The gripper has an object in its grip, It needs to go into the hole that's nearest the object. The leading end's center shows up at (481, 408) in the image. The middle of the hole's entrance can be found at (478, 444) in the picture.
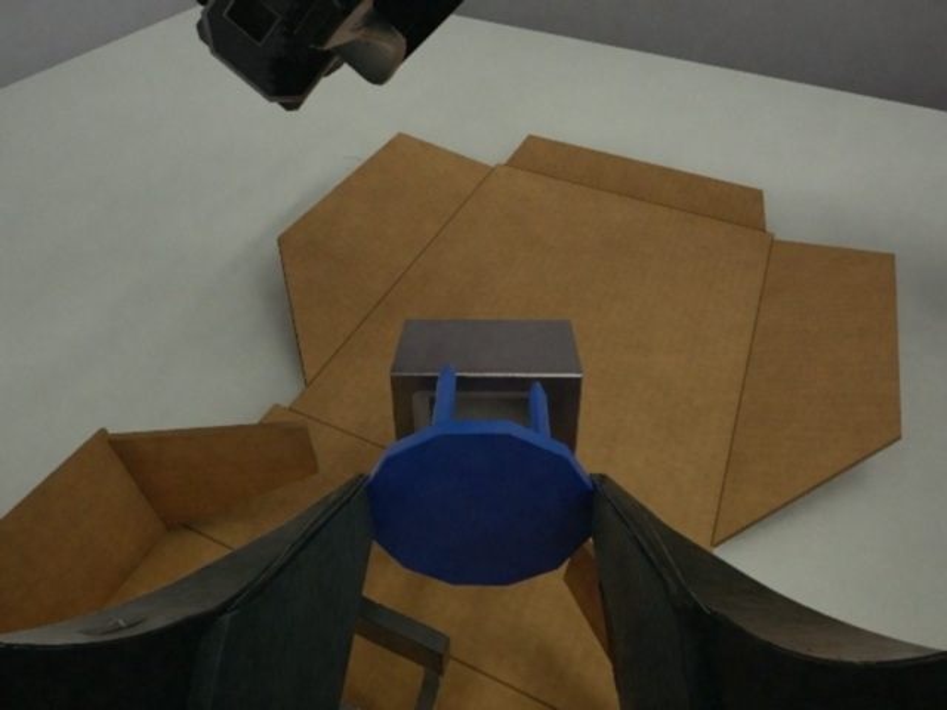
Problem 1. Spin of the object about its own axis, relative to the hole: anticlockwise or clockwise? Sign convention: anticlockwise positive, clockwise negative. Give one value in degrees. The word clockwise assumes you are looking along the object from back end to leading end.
-14.1
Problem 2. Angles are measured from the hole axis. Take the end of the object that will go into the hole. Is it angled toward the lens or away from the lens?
Toward the lens
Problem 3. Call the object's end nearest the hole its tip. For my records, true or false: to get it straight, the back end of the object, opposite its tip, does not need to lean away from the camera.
True
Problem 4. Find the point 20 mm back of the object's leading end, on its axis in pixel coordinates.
(480, 460)
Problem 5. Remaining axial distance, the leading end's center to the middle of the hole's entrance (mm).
3 mm
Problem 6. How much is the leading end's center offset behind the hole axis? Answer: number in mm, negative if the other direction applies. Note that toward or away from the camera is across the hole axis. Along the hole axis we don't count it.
-14
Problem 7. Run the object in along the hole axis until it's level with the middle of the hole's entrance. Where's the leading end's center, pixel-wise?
(482, 403)
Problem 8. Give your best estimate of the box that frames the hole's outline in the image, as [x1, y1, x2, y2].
[418, 396, 537, 488]
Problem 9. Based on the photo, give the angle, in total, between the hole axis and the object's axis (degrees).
5.9
